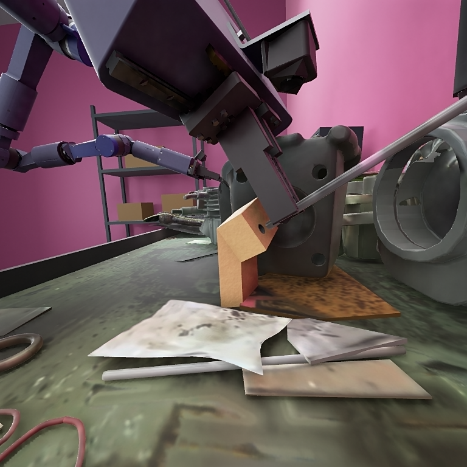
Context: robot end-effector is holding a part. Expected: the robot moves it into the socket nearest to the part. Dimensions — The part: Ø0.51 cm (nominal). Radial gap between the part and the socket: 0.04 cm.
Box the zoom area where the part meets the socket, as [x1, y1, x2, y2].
[220, 170, 320, 270]
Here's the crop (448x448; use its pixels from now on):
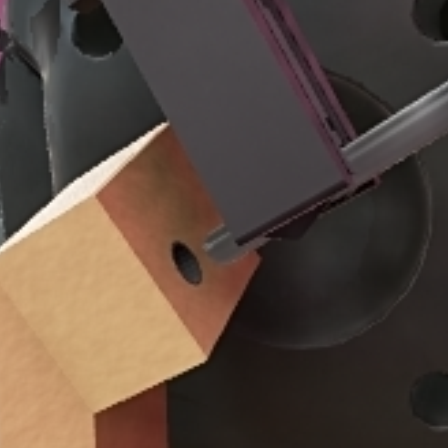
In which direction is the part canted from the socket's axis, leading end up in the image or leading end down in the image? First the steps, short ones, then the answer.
Leading end at [213, 252]
30 mm back along its center line: [407, 131]
If it were straight, that would be at [414, 143]
The difference has a component of 13.8 px up in the image
At about 8.27 px/mm, that's 13.8 / 8.27 = 1.7 mm
Its tail end leans asin(1.7 / 30) = 3° that way, so its leading end points down in the image
=> Down
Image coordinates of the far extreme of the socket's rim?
[194, 258]
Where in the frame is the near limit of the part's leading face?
[206, 255]
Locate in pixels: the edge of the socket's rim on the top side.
[176, 244]
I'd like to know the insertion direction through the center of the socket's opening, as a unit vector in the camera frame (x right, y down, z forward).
[-0.73, 0.42, 0.54]
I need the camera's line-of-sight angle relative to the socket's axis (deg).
64°
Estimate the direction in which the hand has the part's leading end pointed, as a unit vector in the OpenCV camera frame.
[-0.70, 0.47, 0.53]
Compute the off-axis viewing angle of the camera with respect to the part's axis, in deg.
66°
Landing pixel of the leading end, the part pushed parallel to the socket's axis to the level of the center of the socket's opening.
[187, 266]
